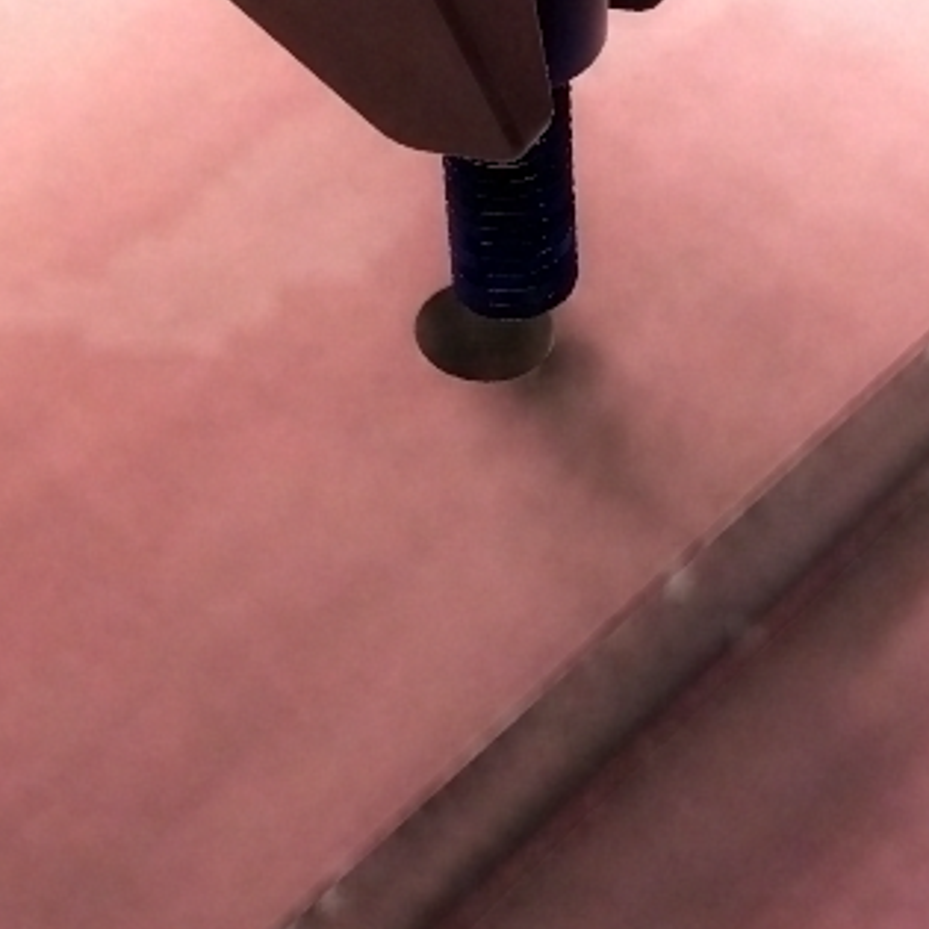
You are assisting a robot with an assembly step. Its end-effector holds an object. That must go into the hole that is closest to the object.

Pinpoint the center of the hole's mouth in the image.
(484, 329)
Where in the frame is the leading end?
(515, 282)
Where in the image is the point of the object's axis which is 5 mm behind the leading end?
(513, 224)
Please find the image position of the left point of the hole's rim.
(415, 325)
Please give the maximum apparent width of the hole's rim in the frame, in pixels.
136 px
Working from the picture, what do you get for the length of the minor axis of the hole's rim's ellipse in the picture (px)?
99 px
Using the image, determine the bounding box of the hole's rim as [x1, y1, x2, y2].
[416, 280, 552, 379]
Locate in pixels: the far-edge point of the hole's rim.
(487, 280)
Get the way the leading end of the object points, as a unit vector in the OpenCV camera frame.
[0.00, 0.81, 0.58]
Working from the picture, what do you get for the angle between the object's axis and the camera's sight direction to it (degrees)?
48 degrees
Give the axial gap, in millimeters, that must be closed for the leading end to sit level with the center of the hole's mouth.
2.9 mm
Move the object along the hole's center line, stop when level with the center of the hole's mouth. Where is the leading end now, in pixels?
(513, 313)
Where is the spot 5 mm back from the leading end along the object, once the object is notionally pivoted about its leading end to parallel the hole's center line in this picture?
(518, 227)
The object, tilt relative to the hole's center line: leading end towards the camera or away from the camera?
Towards
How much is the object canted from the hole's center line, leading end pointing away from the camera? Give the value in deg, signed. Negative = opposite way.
-3
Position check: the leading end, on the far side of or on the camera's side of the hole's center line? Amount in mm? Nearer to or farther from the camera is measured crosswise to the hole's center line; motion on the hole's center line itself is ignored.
Far side, 1.6 mm
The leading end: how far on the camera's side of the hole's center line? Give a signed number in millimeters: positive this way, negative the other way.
-1.6
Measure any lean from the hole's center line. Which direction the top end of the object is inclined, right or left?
It is inclined to the left.
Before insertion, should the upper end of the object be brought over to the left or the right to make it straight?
right
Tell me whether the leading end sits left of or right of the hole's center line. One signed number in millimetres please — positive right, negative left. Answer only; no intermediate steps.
1.8
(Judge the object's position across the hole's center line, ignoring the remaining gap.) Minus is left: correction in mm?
-1.8 mm
